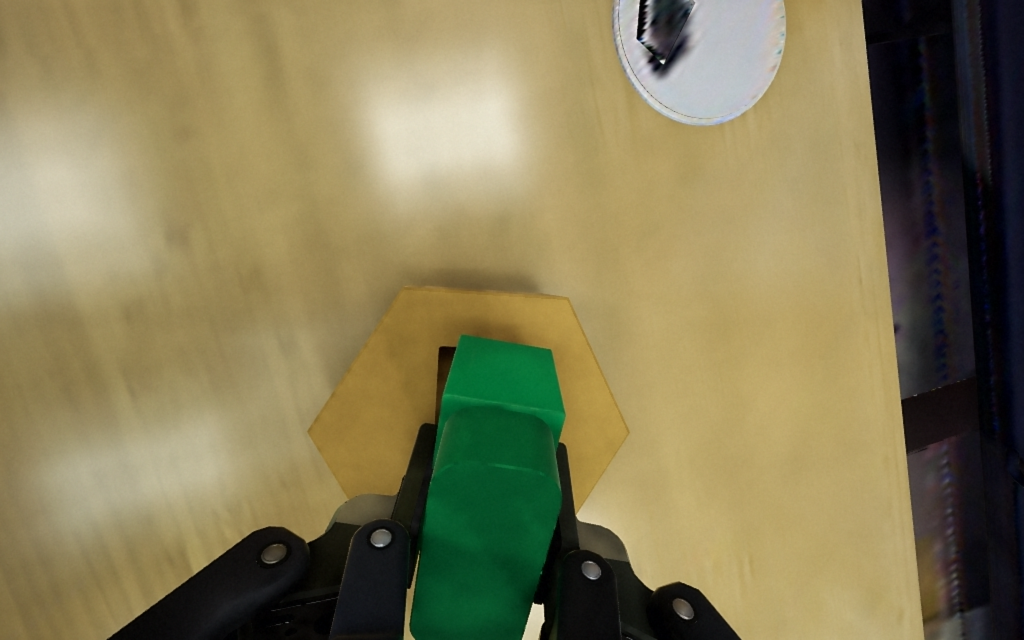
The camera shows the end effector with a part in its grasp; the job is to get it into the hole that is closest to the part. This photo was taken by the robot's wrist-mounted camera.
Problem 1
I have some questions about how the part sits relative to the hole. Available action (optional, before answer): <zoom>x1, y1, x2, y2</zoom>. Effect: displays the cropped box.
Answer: <zoom>230, 160, 710, 640</zoom>
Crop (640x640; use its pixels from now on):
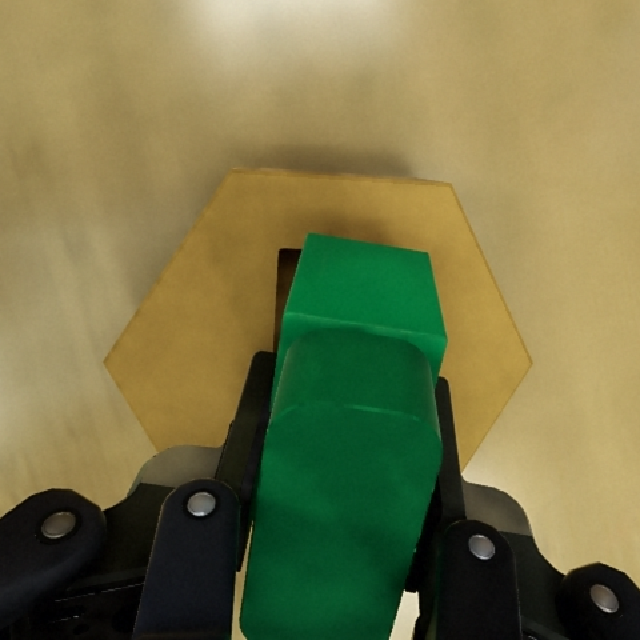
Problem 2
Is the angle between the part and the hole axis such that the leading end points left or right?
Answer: right
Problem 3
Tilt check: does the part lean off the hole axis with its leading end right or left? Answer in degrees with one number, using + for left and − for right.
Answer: -14
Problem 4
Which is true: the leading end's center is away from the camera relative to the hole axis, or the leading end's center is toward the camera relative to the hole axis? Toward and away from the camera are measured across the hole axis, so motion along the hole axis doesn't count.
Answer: toward
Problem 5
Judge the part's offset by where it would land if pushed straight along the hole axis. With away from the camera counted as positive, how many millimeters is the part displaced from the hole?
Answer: -8.1 mm
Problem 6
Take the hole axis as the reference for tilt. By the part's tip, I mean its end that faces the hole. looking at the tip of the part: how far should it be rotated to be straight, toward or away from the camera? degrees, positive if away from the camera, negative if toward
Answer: +12°
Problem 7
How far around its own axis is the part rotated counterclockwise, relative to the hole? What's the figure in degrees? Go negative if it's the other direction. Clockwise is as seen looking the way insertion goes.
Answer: -5
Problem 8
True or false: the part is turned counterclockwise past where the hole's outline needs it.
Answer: False
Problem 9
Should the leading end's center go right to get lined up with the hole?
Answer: no
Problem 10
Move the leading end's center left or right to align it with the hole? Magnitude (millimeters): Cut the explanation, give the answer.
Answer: 5.2 mm left
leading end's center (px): (348, 347)
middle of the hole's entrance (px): (333, 363)
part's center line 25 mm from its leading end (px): (343, 412)
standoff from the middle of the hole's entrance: 13.5 mm
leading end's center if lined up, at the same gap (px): (338, 382)
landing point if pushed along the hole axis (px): (342, 332)
